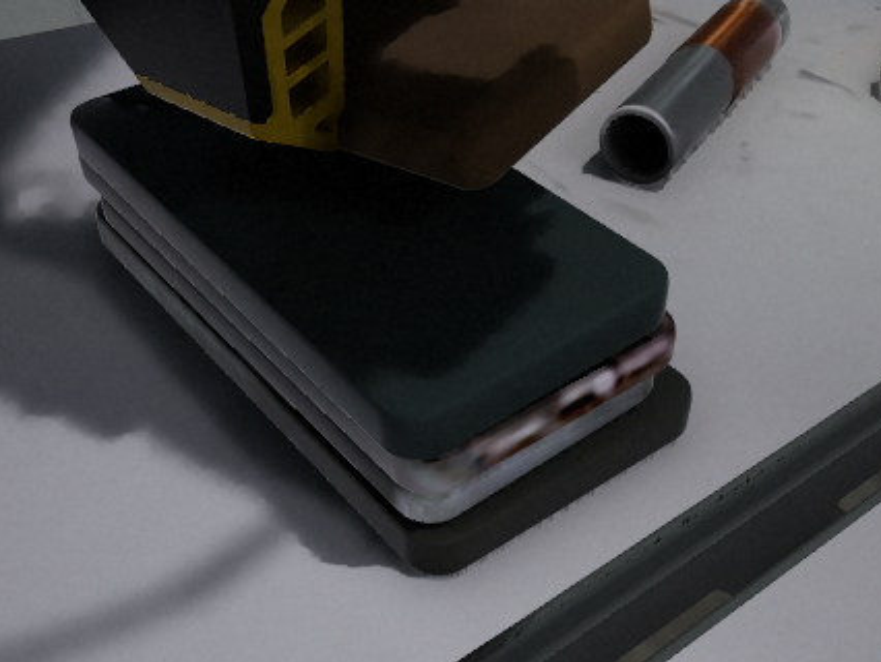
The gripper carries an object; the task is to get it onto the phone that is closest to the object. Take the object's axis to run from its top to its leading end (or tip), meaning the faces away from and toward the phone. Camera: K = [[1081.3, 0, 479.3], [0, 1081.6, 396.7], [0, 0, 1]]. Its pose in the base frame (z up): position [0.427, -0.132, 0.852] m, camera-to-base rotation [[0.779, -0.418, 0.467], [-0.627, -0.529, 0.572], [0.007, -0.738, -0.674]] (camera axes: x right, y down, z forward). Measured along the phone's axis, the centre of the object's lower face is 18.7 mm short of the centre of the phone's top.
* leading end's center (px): x=416, y=73
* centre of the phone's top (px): x=339, y=181
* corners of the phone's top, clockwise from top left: x=54, y=104, x=301, y=29, x=692, y=276, x=403, y=430
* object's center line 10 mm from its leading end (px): x=403, y=34
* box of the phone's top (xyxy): [54, 29, 692, 430]
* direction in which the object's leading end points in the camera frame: [0.23, 0.66, 0.71]
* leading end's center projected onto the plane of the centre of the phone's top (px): x=418, y=145
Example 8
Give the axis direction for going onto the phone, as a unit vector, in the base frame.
[0.00, 0.00, -1.00]
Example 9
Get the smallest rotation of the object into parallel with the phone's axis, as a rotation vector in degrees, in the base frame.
[5, 14, 0]
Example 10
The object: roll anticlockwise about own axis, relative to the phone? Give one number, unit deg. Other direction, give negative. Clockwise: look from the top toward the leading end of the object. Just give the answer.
11
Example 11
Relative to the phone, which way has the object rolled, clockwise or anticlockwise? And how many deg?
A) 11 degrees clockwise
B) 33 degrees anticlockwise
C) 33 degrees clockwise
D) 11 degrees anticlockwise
D
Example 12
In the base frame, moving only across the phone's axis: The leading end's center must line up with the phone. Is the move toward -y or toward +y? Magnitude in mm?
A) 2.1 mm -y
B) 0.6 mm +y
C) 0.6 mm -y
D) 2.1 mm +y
A
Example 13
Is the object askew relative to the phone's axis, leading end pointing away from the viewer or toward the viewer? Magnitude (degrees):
away, 3 degrees
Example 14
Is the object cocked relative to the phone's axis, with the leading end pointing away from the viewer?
yes
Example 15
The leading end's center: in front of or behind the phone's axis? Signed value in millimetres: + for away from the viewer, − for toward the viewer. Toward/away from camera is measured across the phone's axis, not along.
15.0
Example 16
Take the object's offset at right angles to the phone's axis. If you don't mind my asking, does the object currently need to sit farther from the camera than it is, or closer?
closer
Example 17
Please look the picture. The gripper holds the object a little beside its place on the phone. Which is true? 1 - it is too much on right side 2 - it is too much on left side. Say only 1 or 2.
1
